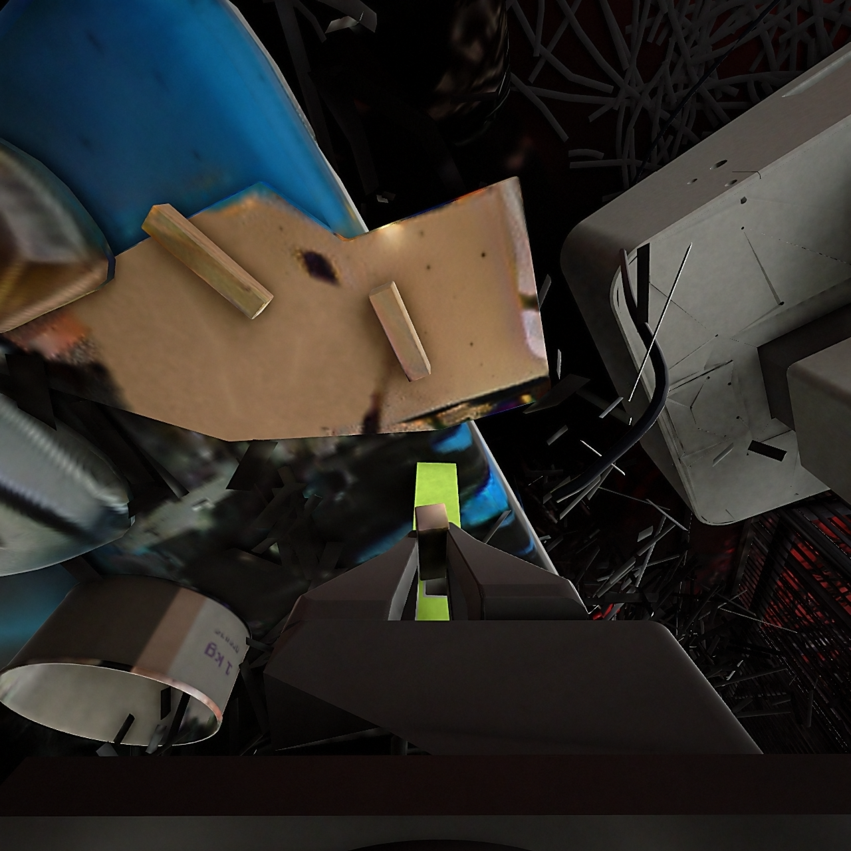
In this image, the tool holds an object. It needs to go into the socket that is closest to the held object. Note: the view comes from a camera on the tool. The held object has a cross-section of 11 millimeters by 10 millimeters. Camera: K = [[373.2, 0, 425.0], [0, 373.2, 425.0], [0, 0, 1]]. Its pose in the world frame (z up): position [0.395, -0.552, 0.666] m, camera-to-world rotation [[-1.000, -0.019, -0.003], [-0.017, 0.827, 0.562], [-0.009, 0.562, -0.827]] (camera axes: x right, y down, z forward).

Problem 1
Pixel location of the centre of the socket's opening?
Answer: x=440, y=582
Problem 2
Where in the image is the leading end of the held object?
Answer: x=431, y=568
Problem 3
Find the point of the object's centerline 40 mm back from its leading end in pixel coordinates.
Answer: x=431, y=516
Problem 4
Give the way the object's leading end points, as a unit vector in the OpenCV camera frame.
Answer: [0.01, 0.72, 0.70]
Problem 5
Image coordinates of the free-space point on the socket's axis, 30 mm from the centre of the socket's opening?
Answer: x=443, y=535
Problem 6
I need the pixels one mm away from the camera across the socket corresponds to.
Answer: 2.2
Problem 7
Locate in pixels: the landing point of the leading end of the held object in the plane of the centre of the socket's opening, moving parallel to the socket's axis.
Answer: x=431, y=573
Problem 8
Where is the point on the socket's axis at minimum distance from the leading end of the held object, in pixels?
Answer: x=440, y=577
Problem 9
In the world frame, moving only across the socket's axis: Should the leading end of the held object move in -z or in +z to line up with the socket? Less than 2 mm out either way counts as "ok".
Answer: +z
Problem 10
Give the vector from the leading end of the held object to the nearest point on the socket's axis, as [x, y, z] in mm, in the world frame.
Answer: [-3.7, 0.0, 4.6]
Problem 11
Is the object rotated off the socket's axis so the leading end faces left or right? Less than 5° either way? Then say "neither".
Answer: neither
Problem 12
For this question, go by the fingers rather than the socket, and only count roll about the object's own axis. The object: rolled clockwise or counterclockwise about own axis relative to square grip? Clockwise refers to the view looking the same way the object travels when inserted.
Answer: counterclockwise
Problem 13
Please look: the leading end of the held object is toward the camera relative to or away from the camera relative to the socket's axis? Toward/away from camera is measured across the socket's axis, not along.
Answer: away
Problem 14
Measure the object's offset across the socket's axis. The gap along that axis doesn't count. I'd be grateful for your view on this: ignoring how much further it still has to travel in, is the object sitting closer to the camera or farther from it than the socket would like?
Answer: farther
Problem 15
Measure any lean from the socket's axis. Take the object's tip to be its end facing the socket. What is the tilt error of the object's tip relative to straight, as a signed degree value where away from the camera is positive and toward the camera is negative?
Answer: +10.1°
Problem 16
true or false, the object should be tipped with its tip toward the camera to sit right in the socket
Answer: true
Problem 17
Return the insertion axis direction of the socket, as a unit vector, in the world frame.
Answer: [0.00, 1.00, 0.00]
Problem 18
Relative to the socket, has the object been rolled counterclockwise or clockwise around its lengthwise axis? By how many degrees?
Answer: counterclockwise, 9.2°
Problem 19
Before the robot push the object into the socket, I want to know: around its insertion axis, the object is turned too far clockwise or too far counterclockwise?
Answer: Too far counterclockwise
